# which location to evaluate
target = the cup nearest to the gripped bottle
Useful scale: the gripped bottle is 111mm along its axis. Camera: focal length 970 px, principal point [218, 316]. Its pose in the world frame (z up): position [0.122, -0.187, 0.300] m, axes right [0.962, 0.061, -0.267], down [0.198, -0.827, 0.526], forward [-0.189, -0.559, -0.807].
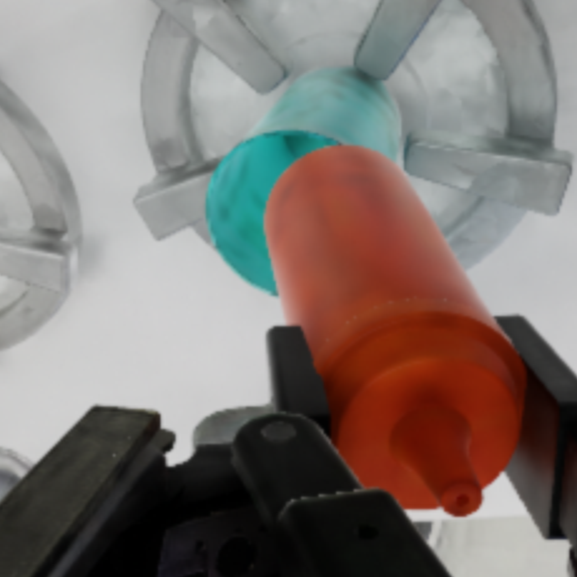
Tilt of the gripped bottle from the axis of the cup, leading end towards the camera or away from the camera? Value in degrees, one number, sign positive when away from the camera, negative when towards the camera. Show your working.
Leading end at [339, 217]
50 mm back along its center line: [377, 304]
If it were straight, that would be at [296, 332]
The difference has a component of 49.0 px towards the camera
At about 4.38 px/mm, that's 49.0 / 4.38 = 11.2 mm
Its rear end leans asin(11.2 / 50) = 13° that way, so its leading end points away from the camera
Final answer: 13

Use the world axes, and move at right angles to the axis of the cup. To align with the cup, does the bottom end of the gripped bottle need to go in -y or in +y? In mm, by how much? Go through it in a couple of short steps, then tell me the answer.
Move right ≈ -9.7 mm, along [0.97, -0.23, 0.00]
Move away from the camera ≈ 13.9 mm, along [-0.23, -0.97, 0.00]
y: -9.7 × -0.23 + 13.9 × -0.97 = -11.3 mm
Final answer: 11.3 mm -y

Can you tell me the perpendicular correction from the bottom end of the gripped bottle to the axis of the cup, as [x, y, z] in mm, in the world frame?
[-12.6, -11.3, 0.0]

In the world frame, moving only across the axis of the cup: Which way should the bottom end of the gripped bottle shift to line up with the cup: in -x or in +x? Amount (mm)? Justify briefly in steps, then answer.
Move right ≈ -9.7 mm, along [0.97, -0.23, 0.00]
Move away from the camera ≈ 13.9 mm, along [-0.23, -0.97, 0.00]
x: -9.7 × 0.97 + 13.9 × -0.23 = -12.6 mm
Final answer: 12.6 mm -x

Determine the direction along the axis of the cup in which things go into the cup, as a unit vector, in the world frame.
[0.00, 0.00, -1.00]

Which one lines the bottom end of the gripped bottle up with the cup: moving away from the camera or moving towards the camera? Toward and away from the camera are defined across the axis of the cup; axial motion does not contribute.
away

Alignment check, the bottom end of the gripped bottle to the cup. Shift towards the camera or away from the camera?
away

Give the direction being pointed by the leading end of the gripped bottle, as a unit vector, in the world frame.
[-0.28, -0.16, -0.95]

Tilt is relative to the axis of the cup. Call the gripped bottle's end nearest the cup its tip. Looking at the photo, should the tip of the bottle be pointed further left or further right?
It should be pointed further right.

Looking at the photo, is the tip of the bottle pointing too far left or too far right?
It's pointing too far left.
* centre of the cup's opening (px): [295, 220]
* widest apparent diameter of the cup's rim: 180 px
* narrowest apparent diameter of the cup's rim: 158 px
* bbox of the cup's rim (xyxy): [210, 136, 385, 297]
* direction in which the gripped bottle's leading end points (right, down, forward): [-0.03, -0.42, 0.91]
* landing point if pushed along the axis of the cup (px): [350, 189]
